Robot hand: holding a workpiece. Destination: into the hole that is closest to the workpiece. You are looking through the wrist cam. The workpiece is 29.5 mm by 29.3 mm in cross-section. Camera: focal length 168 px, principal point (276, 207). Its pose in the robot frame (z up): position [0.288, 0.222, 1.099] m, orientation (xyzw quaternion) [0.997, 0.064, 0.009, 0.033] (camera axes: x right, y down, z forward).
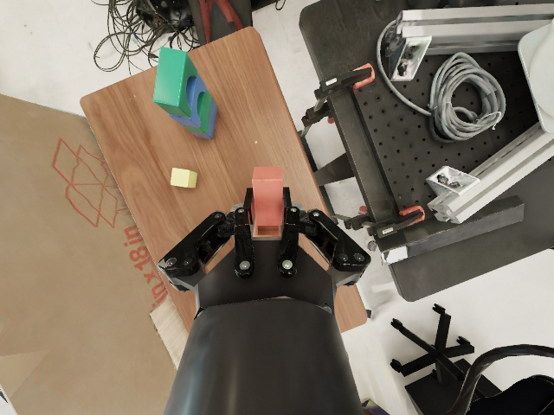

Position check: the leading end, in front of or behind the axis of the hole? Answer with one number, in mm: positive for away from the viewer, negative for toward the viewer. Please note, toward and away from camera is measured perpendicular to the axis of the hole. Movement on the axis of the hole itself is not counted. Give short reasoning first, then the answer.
Leading end at (269, 217), hole at (267, 226)
Gap along the axis ≈ 25.4 mm
Pushed straight in, it lands at (269, 232)
Its miss has a component of 5.8 px toward the viewer
Scale that way ≈ 0.54 px/mm
Offset = 5.8 / 0.54 = 10.7 mm
Final answer: -10.7
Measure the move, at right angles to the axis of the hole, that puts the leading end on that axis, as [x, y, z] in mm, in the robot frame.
[-4.0, 5.4, -8.7]
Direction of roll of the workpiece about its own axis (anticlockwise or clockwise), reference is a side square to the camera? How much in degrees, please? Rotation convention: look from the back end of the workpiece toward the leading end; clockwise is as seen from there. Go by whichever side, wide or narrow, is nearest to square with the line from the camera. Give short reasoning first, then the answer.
Across its leading end, its midline runs from (257, 217) to (281, 217)
Square to the camera, that would run from (257, 218) to (281, 217)
So it's rolled about 2° clockwise
Final answer: 2° clockwise
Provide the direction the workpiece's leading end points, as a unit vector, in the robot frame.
[0.11, -0.82, -0.56]
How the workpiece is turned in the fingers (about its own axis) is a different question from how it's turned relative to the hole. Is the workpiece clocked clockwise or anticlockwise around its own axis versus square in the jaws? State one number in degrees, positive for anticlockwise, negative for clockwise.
0
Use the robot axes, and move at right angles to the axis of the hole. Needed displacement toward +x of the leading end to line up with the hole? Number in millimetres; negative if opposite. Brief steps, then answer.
Move to the right ≈ -2.7 mm, along [0.99, 0.16, -0.04]
Move away from the viewer ≈ 10.7 mm, along [-0.13, 0.55, -0.82]
x: -2.7 × 0.99 + 10.7 × -0.13 = -4.1 mm
Final answer: -4.1
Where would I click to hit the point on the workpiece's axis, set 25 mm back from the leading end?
(268, 200)
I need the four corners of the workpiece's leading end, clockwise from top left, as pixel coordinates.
(257, 210), (280, 209), (281, 226), (256, 226)
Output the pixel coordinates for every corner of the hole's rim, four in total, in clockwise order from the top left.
(256, 218), (278, 218), (279, 235), (254, 235)
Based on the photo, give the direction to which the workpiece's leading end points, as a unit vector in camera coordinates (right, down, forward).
[-0.01, 0.79, 0.62]
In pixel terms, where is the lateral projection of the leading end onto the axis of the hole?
(266, 212)
